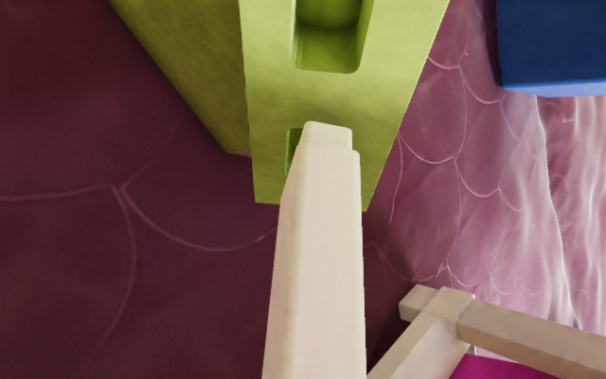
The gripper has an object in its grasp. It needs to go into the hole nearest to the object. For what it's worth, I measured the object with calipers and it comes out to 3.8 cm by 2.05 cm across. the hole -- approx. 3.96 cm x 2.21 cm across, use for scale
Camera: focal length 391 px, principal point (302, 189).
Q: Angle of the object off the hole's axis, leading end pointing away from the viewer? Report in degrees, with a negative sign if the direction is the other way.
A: 1
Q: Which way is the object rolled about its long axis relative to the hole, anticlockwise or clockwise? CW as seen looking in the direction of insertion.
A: clockwise
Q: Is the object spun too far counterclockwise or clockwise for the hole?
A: Clockwise
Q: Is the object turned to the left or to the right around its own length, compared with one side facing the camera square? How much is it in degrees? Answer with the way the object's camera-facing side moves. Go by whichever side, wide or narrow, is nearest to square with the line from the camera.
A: right, 12°
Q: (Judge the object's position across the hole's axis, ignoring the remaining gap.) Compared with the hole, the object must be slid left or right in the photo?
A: Left
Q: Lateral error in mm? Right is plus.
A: 2 mm
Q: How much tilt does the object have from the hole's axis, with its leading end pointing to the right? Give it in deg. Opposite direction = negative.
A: 0
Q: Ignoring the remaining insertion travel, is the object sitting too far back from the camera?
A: No.
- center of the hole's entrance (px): (311, 160)
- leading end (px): (317, 155)
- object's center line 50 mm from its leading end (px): (311, 287)
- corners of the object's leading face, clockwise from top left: (306, 119), (353, 128), (327, 184), (288, 178)
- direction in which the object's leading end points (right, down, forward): [0.06, -0.83, 0.56]
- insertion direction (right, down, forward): [0.06, -0.84, 0.55]
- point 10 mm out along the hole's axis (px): (310, 180)
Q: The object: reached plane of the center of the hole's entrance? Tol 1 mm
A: no
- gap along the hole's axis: 12 mm
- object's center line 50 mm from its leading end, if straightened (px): (310, 288)
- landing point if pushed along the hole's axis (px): (319, 130)
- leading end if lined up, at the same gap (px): (310, 184)
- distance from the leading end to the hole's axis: 19 mm
